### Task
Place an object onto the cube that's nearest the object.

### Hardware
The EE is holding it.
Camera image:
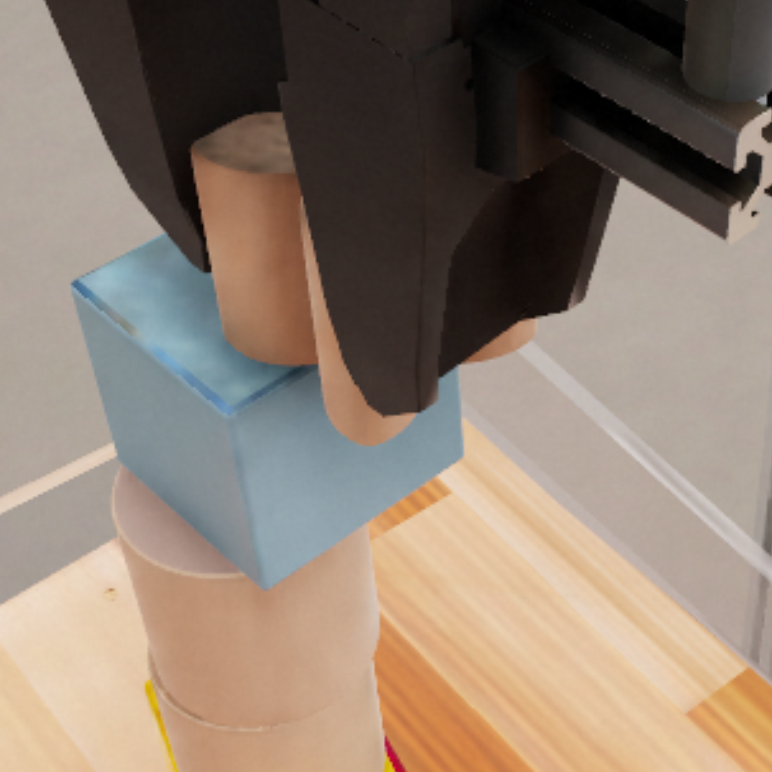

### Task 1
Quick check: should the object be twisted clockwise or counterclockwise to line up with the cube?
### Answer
clockwise
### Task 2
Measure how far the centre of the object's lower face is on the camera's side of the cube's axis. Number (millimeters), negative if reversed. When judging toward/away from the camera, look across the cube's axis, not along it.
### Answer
11
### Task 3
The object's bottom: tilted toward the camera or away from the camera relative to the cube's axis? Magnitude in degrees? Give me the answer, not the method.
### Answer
Away, 1°
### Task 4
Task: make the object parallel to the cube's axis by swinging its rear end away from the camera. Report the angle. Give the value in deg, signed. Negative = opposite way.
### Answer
1
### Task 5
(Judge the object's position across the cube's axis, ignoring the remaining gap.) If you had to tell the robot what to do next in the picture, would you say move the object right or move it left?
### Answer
I'd say move it left.
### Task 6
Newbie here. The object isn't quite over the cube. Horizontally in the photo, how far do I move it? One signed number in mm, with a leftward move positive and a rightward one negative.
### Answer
+12 mm
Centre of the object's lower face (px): [380, 329]
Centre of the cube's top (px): [262, 279]
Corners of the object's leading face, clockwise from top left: [206, 333], [391, 221], [552, 326], [368, 455]
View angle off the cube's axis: 50°
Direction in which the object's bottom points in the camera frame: [-0.05, 0.71, 0.70]
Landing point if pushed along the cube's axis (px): [381, 333]
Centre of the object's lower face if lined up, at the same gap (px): [261, 275]
